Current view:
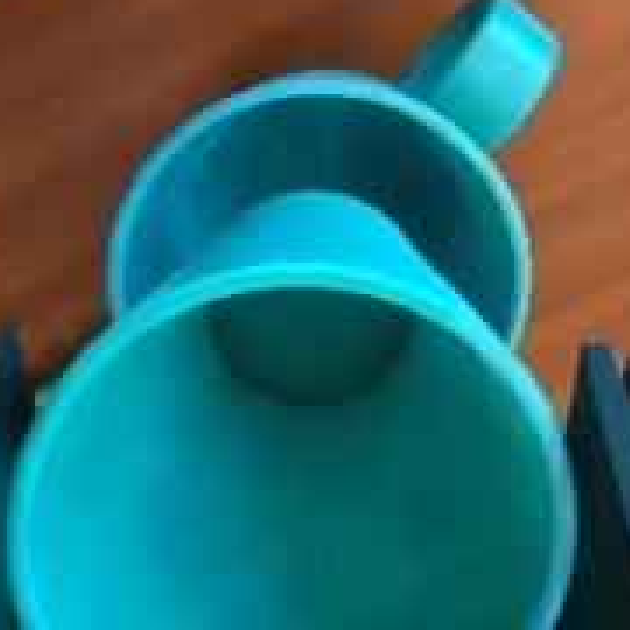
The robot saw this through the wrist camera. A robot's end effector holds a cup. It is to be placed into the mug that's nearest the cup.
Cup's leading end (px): (312, 300)
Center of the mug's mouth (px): (321, 288)
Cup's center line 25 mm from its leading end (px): (307, 380)
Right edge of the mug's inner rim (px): (516, 301)
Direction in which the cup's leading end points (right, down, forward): [-0.08, -0.14, 0.99]
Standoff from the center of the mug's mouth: 5 mm
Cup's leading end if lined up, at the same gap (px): (320, 303)
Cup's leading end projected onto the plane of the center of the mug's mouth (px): (313, 285)
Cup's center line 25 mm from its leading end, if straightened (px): (303, 405)

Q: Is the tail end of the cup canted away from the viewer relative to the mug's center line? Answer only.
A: No

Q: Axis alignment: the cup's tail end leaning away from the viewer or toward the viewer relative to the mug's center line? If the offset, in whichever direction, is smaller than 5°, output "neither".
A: Toward

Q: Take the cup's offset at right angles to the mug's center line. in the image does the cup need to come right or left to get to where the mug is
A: right

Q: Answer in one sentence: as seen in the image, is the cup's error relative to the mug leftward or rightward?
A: Its error is leftward.
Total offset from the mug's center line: 1 mm
